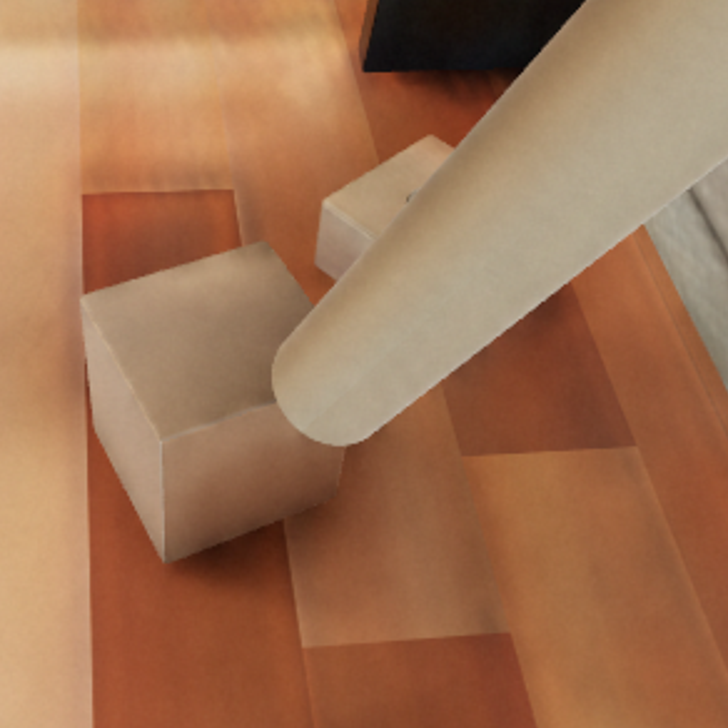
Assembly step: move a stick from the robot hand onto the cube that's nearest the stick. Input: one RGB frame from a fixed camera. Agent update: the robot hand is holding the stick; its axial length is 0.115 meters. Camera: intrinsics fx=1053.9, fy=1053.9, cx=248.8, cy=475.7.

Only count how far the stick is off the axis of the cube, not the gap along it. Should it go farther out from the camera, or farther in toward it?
Farther out from the camera, 13.8 mm.
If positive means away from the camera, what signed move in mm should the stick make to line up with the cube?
+13.8 mm
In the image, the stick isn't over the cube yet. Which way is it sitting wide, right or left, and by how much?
Right, 14.8 mm
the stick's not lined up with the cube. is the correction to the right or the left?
to the left
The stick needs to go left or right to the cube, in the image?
Left
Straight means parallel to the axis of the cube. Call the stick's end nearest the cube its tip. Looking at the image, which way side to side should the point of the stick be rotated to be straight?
Right
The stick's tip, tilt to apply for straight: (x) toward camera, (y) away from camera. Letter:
x
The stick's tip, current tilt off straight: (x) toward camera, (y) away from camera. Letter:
y
